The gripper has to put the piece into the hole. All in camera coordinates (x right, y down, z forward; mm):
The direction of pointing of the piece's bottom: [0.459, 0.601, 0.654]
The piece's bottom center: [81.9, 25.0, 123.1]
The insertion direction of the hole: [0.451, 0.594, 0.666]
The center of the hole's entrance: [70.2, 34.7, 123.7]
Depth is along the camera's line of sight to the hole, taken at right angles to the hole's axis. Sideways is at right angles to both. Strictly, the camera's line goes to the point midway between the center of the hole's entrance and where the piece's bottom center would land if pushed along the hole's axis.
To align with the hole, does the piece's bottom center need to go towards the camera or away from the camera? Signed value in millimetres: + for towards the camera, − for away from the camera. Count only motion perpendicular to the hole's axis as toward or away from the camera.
10.3

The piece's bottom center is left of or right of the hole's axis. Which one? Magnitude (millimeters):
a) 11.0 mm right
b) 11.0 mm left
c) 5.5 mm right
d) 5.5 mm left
a

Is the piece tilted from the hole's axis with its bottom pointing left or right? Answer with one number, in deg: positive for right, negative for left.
1

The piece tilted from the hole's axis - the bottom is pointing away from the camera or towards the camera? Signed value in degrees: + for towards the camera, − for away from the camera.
1
